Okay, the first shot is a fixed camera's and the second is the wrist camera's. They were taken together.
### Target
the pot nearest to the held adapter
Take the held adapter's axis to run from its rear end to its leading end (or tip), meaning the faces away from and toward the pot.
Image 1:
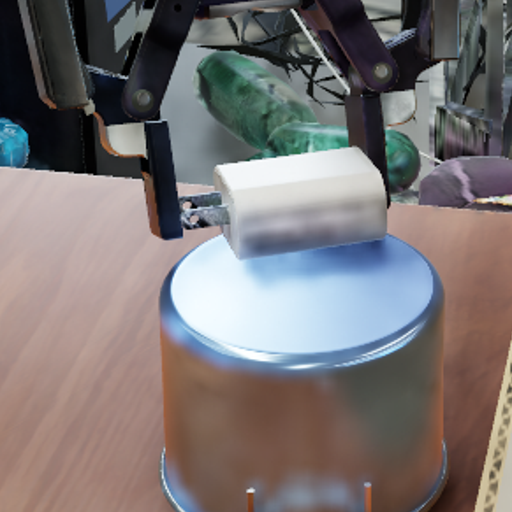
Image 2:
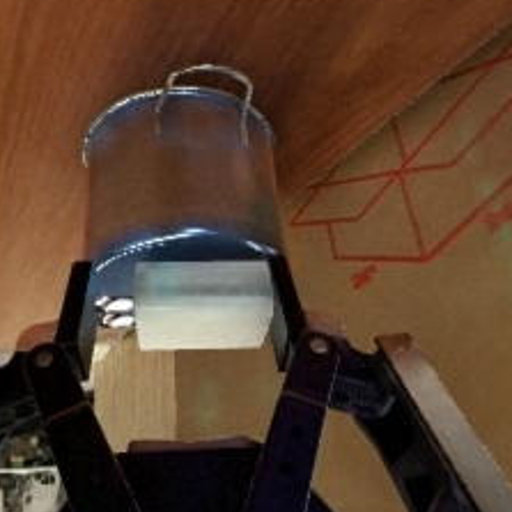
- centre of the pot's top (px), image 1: (304, 281)
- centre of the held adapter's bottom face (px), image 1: (302, 236)
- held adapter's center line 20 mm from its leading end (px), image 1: (297, 177)
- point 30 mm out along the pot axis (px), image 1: (303, 195)
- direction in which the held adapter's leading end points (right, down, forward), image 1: [0.04, 0.92, 0.38]
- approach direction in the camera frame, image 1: [-0.02, 0.87, 0.49]
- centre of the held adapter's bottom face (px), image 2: (200, 280)
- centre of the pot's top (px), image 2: (188, 286)
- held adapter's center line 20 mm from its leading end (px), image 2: (202, 327)
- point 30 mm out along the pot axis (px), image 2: (192, 355)
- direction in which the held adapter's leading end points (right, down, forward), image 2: [-0.04, -0.83, 0.55]
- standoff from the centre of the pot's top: 5 mm
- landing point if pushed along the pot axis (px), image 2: (199, 267)
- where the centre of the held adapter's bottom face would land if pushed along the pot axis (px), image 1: (302, 251)

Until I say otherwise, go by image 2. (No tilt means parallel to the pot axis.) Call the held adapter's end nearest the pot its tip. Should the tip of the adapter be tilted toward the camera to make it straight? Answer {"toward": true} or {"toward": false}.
{"toward": true}

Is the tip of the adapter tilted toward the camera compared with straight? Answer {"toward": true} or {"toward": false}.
{"toward": false}

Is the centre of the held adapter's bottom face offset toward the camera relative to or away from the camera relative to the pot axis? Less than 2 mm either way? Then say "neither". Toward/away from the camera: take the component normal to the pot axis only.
toward

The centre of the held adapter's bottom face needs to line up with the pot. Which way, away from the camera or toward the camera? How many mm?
away, 19 mm
